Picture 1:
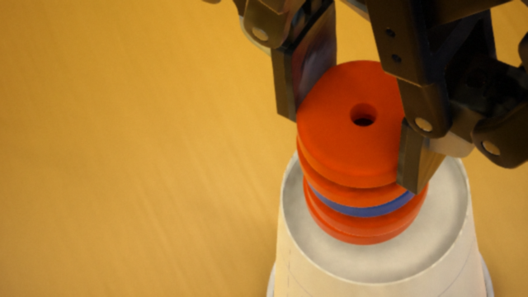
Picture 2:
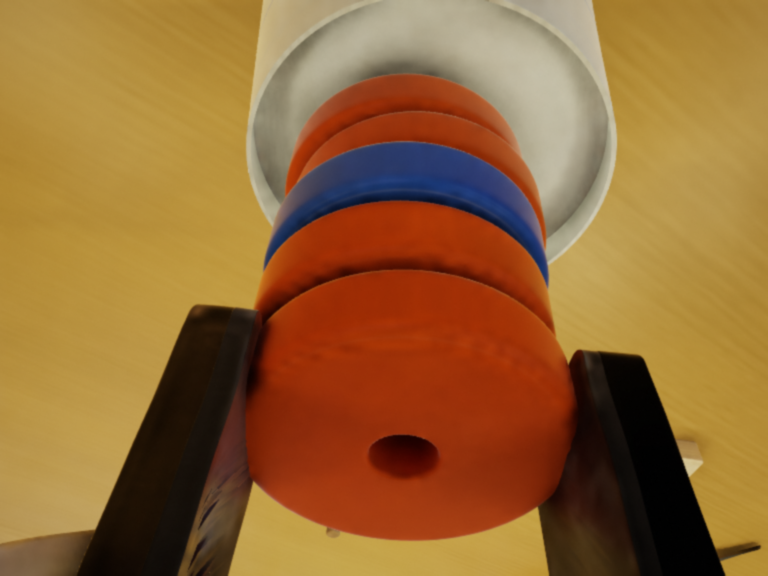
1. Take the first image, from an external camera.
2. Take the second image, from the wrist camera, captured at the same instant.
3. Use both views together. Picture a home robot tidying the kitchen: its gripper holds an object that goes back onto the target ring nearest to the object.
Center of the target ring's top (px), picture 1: [361, 136]
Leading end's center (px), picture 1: [363, 131]
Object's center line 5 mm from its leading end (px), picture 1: [363, 123]
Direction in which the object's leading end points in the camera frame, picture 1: [0.06, 0.48, 0.87]
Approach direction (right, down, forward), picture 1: [0.10, 0.42, 0.90]
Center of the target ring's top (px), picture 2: [400, 368]
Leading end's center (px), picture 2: [405, 386]
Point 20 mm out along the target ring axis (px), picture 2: [395, 528]
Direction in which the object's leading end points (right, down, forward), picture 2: [0.05, -0.65, 0.76]
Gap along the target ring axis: 2.8 mm
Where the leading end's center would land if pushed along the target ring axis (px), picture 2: [405, 367]
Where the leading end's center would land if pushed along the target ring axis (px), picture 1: [363, 136]
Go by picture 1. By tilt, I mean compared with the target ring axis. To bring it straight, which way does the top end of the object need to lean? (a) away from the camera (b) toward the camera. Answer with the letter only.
b
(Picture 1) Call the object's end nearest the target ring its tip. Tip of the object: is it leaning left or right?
Left.
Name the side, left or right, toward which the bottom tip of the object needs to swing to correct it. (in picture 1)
right
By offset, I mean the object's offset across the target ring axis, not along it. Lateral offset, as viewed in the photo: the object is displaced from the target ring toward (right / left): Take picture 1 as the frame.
Right
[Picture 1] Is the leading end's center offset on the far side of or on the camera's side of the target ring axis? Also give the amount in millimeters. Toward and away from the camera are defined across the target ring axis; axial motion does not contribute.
Camera's side, 0.1 mm
